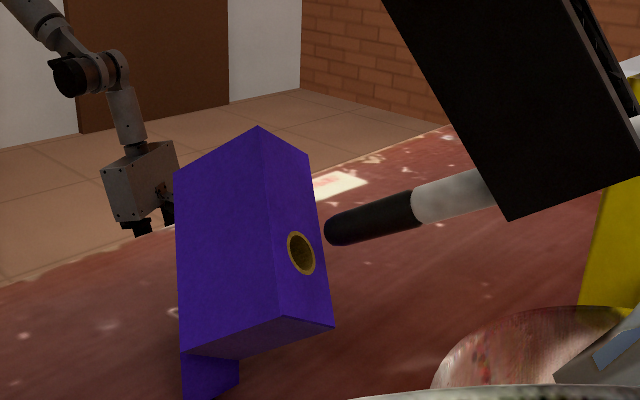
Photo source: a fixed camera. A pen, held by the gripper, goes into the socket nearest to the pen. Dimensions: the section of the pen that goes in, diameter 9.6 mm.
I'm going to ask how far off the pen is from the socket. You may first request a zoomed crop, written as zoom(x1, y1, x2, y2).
zoom(260, 120, 440, 300)
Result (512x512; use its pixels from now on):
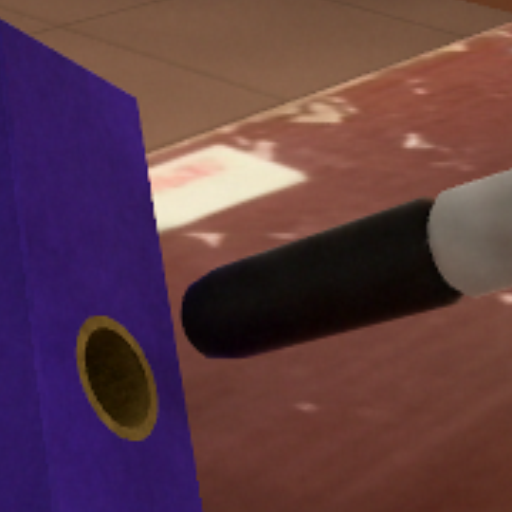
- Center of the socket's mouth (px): [118, 377]
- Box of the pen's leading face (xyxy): [173, 283, 223, 362]
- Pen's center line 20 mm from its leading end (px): [372, 270]
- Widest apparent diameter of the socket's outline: 107 px
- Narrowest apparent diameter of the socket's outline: 56 px
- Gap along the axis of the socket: 9.2 mm
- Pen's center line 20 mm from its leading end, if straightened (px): [375, 248]
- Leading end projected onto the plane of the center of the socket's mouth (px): [123, 354]

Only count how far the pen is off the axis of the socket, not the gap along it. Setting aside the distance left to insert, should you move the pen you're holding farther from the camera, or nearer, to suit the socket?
Nearer

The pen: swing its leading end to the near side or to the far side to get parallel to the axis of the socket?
Near side

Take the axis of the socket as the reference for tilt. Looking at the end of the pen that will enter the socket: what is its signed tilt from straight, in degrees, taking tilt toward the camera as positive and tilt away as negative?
-6°

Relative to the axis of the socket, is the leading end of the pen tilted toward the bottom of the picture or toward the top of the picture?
Up

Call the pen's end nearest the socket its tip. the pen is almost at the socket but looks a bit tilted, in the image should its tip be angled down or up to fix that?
its tip should be angled down.
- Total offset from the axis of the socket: 3.3 mm
